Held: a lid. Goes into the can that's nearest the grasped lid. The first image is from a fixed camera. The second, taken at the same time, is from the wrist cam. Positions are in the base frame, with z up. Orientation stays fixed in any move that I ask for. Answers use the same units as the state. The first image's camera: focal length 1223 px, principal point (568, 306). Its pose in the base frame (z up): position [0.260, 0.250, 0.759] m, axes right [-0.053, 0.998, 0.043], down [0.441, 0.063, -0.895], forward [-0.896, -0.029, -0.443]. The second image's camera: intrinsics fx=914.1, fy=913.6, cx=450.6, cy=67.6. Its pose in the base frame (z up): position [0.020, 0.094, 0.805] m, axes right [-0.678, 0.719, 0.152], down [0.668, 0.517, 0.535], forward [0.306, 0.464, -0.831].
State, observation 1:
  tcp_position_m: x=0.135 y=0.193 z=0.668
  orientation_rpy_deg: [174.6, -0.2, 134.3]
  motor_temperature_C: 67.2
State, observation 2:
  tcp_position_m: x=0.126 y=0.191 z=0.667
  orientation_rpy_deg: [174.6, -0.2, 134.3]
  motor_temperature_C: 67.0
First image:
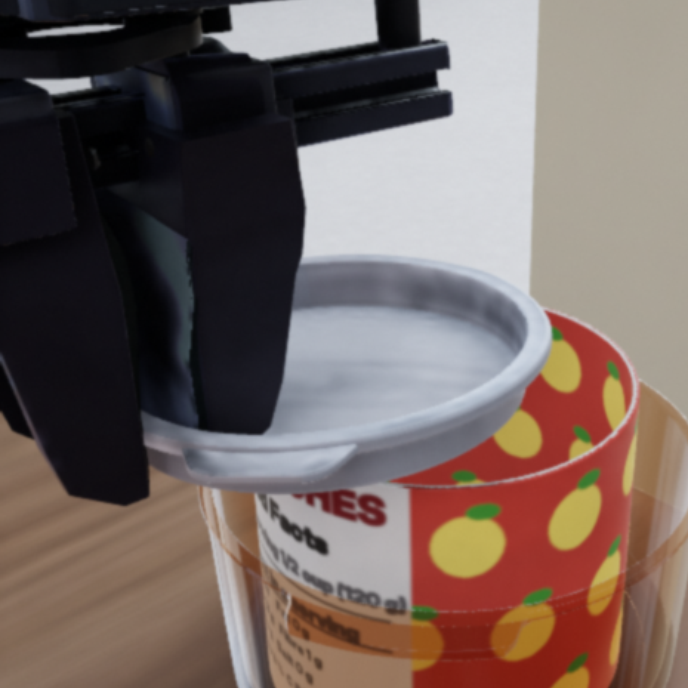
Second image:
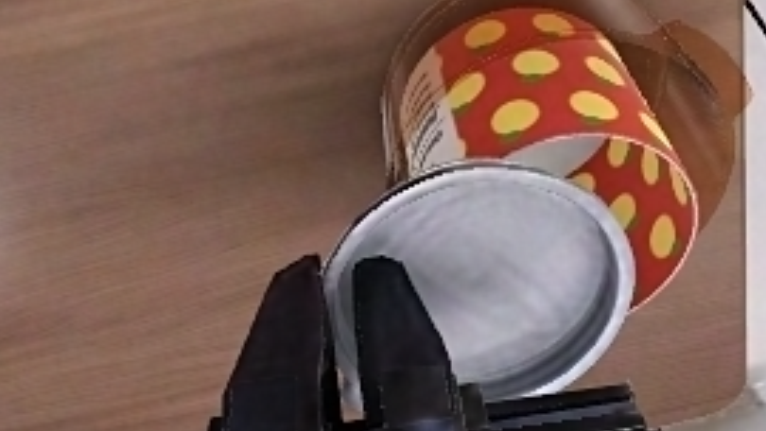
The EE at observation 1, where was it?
x=0.135 y=0.193 z=0.668
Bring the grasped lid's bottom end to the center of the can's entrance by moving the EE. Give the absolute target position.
x=0.111 y=0.207 z=0.662
